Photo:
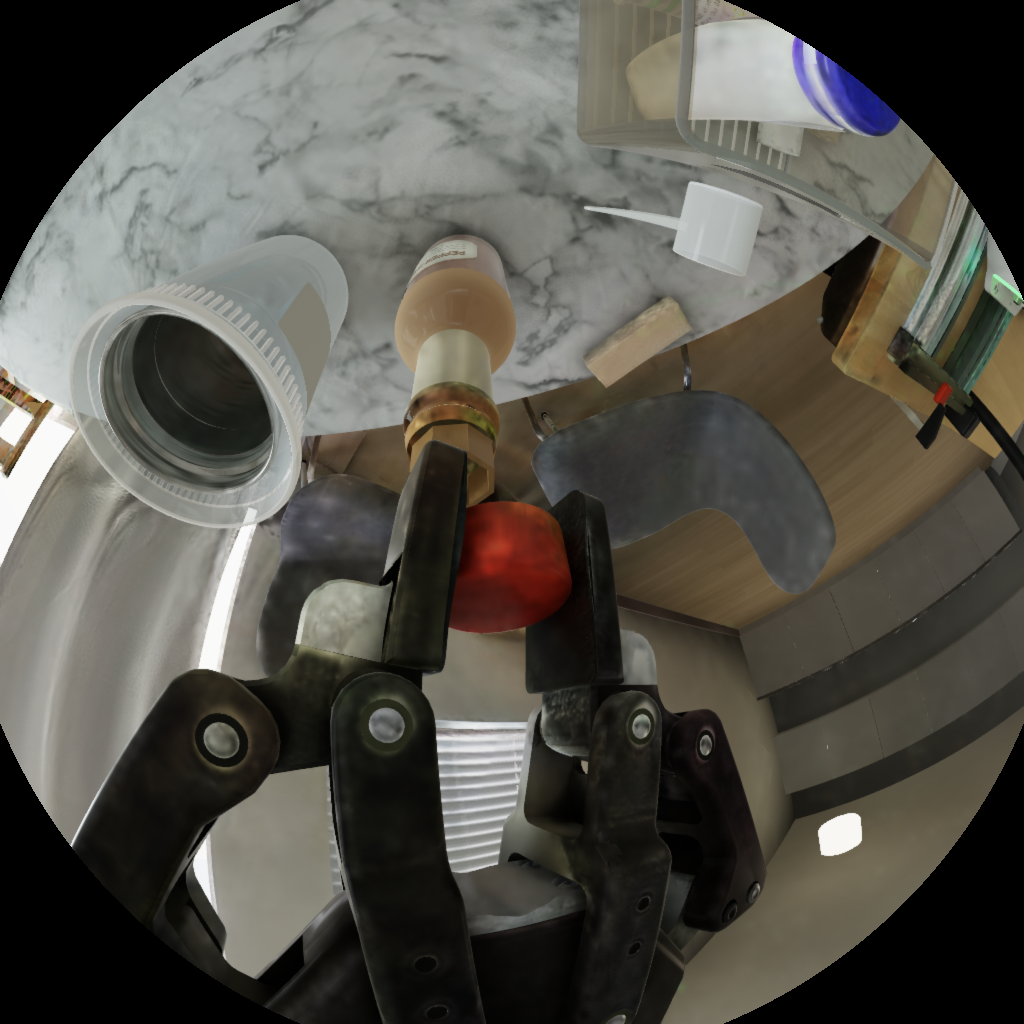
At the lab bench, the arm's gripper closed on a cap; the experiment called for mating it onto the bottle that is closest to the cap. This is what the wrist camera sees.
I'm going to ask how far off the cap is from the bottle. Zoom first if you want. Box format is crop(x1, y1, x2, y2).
crop(340, 340, 690, 690)
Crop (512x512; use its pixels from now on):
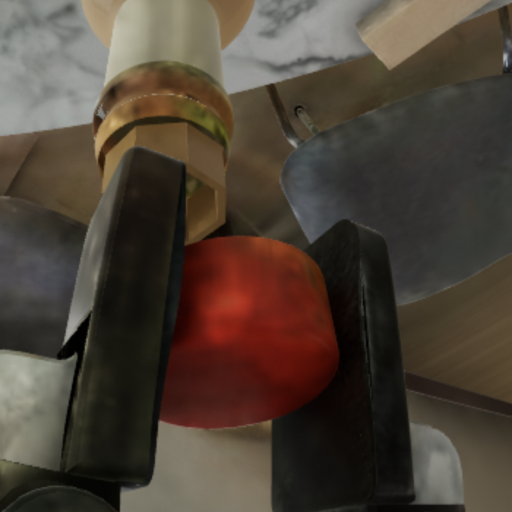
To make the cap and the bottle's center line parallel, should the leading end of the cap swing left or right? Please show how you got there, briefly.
Leading end at [226, 300]
10 mm back along its center line: [236, 363]
If it were straight, that would be at [233, 369]
The difference has a component of 2.6 px right
At about 8.24 px/mm, that's 2.6 / 8.24 = 0.3 mm
Its back end leans asin(0.3 / 10) = 2° that way, so its leading end points left
=> right
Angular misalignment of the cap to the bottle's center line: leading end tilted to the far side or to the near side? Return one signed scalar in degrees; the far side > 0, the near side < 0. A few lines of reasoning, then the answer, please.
Leading end at [226, 300]
10 mm back along its center line: [236, 363]
If it were straight, that would be at [233, 369]
The difference has a component of 4.5 px to the near side
At about 3.65 px/mm, that's 4.5 / 3.65 = 1.2 mm
Its back end leans asin(1.2 / 10) = 7° that way, so its leading end points to the far side
=> 7
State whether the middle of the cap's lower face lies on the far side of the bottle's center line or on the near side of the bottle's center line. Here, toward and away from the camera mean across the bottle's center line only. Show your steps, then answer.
Leading end at [226, 300], bottle at [165, 209]
Gap along the axis ≈ 21.4 mm
Pushed straight on, it lands at [216, 184]
Its miss has a component of 22.0 px to the near side
Scale that way ≈ 4.36 px/mm
Offset = 22.0 / 4.36 = 5.0 mm
=> near side
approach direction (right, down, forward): [-0.10, -0.79, 0.61]
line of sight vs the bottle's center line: 47°
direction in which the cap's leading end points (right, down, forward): [-0.14, -0.70, 0.70]
